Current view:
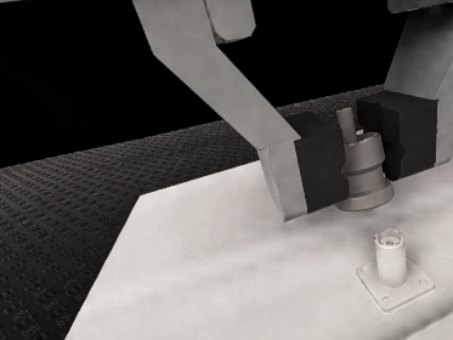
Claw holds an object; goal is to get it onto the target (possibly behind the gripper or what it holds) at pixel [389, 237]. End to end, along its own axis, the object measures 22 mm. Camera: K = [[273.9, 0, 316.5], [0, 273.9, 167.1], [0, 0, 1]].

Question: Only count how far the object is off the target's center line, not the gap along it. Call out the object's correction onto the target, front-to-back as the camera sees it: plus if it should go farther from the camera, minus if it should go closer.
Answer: +6 mm
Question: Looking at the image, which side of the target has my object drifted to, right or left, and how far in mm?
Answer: Left, 5 mm
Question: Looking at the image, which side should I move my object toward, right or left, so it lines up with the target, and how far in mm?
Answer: Right, 5 mm
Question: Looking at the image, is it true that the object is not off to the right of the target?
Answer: Yes
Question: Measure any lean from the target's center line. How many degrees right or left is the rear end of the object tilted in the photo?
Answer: 6° left.
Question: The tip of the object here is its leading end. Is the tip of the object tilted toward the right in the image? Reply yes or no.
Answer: yes
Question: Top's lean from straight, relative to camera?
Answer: 11° away from the camera.
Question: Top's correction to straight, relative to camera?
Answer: 11° toward the camera.
